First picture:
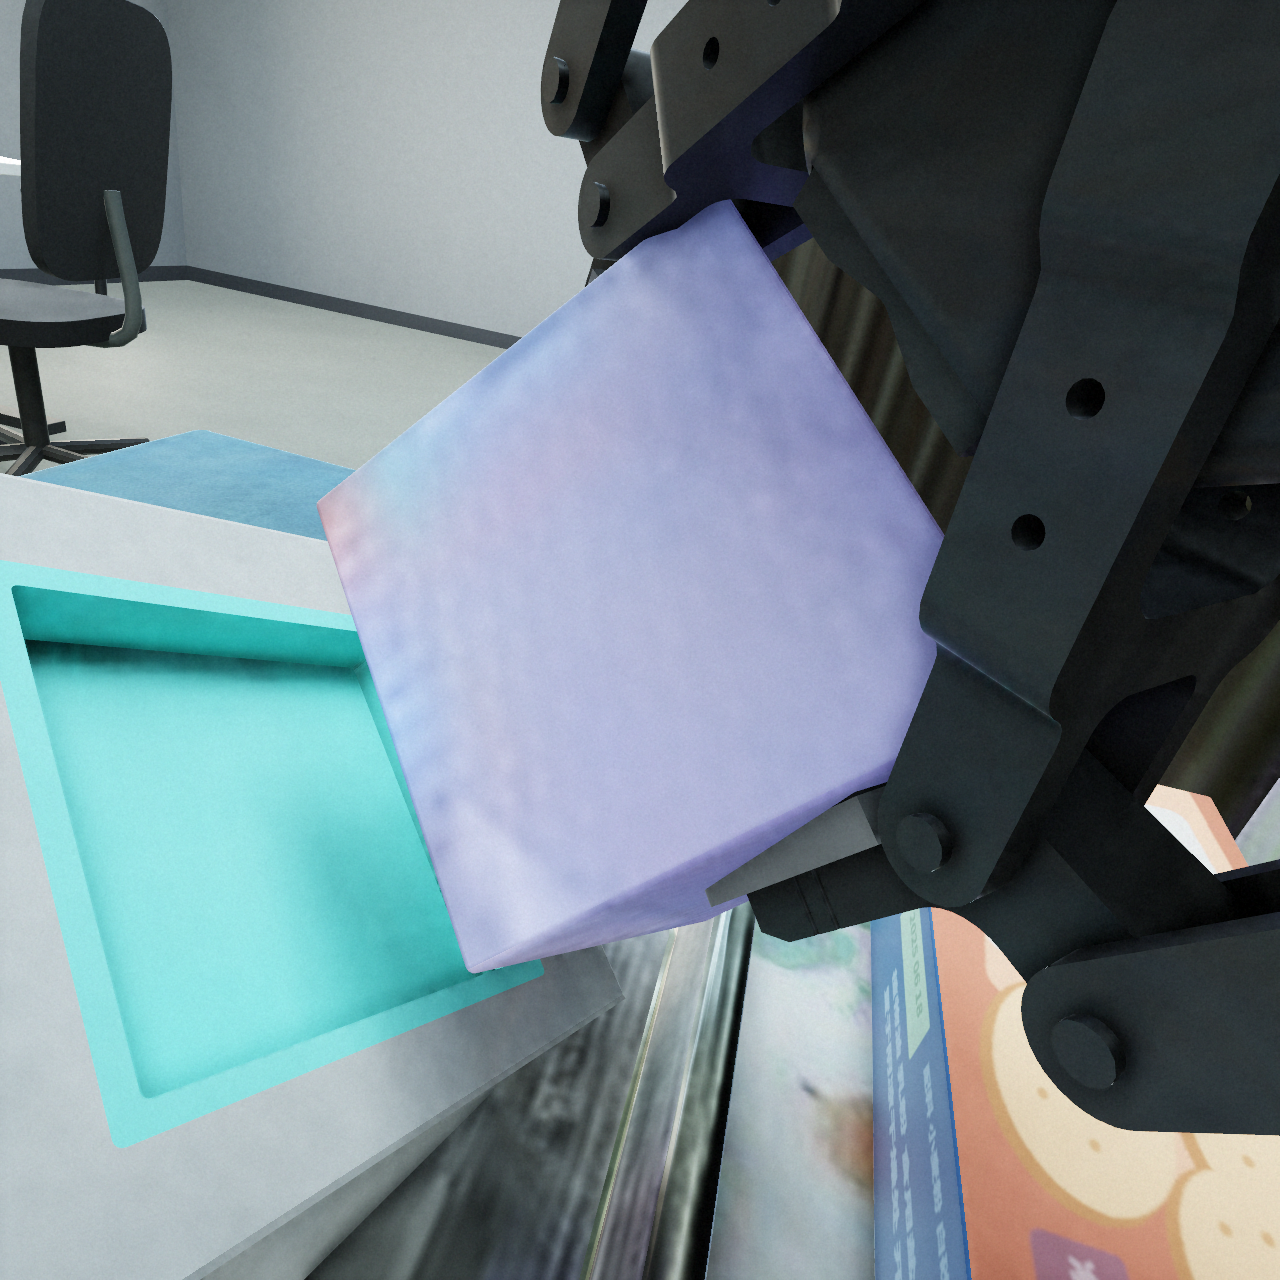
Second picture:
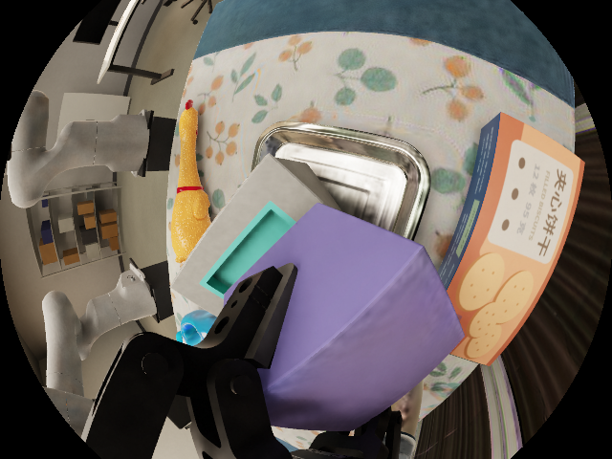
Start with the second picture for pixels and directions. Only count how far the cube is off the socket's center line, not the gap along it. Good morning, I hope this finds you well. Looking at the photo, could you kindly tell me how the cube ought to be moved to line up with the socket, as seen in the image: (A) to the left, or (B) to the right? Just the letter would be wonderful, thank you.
A

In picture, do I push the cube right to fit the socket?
No

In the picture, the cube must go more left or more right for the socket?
More left

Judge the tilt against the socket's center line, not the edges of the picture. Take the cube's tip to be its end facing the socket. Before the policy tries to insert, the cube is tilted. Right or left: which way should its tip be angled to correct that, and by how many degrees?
Right, 4 degrees

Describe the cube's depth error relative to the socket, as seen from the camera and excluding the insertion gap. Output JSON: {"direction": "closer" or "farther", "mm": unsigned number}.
{"direction": "closer", "mm": 5}

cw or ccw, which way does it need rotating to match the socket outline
ccw

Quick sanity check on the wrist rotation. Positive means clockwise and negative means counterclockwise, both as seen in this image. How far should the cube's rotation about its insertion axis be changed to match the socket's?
-4°

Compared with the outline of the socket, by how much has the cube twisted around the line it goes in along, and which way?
Clockwise, 4°.
